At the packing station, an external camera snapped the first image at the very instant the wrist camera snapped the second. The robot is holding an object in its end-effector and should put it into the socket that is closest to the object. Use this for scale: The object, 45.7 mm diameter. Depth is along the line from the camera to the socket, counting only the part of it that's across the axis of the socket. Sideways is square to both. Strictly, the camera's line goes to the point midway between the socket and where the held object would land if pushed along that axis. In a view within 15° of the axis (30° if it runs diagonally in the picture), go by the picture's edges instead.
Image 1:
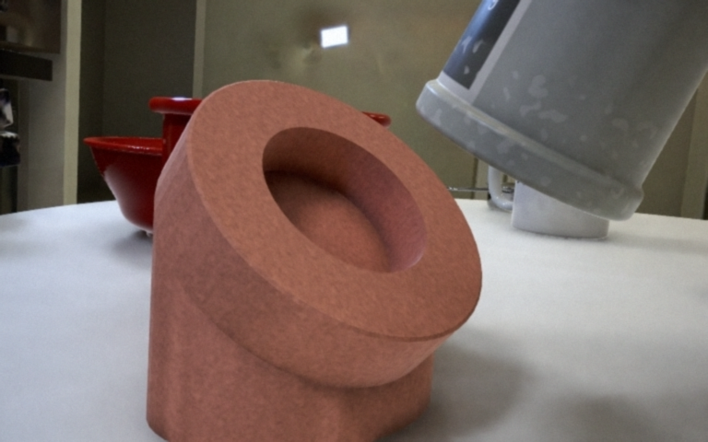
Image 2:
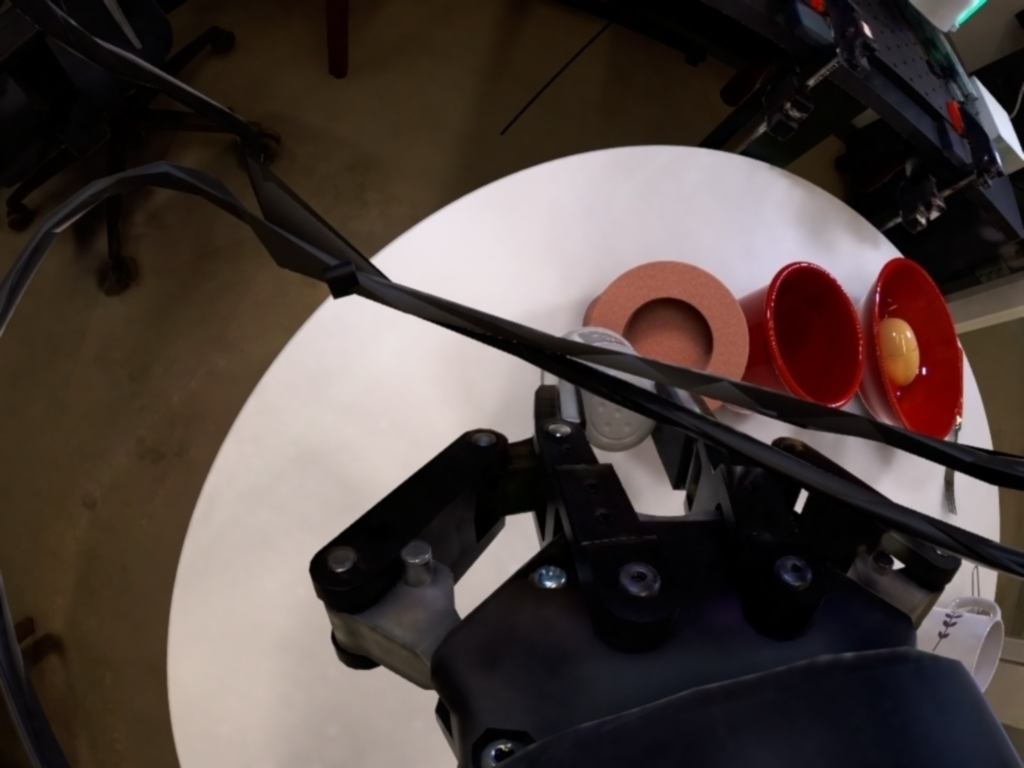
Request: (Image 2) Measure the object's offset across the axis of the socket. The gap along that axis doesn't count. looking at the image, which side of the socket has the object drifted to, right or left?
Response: left
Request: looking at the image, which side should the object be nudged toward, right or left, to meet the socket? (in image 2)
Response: right
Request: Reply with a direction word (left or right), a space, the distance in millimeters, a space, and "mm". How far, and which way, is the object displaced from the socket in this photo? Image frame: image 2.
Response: left 31 mm
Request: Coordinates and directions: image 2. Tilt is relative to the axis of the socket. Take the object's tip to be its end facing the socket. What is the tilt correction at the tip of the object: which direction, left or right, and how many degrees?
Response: Right, 20°
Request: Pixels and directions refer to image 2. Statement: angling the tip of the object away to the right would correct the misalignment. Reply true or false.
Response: true
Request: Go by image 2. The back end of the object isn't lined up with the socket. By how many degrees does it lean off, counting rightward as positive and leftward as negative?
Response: +20°
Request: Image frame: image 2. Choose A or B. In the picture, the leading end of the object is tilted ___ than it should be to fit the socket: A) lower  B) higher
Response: A
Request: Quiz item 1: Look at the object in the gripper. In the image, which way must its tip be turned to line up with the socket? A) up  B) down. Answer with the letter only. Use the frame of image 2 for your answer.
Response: A
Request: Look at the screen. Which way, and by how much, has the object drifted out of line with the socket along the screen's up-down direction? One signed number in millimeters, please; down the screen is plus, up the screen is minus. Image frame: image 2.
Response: +10 mm
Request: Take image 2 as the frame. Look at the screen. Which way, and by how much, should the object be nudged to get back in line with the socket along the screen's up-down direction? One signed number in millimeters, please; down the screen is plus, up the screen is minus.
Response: -10 mm
